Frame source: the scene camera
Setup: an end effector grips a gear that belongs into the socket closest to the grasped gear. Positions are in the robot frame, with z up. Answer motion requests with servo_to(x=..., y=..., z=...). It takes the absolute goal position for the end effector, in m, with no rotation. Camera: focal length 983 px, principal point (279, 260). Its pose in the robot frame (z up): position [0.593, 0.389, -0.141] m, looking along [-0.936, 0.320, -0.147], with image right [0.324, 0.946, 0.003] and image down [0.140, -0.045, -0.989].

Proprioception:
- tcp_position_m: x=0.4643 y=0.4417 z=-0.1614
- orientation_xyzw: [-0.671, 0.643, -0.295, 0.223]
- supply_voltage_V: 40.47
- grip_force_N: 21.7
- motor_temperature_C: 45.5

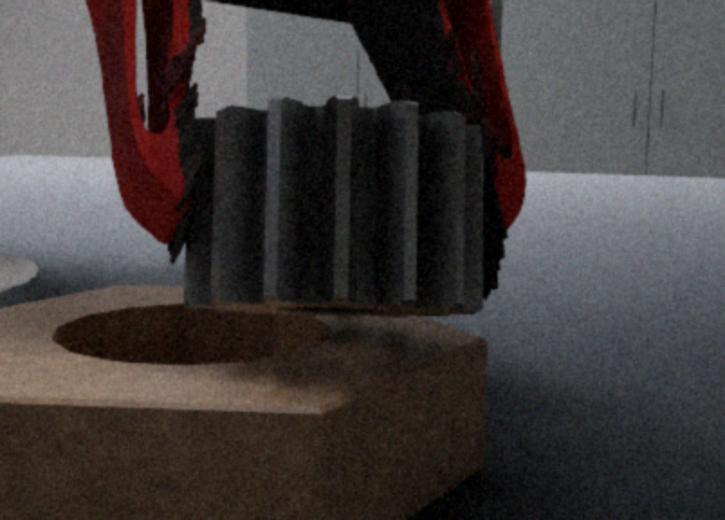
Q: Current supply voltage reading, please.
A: 40.47 V

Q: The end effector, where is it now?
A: x=0.4643 y=0.4417 z=-0.1614
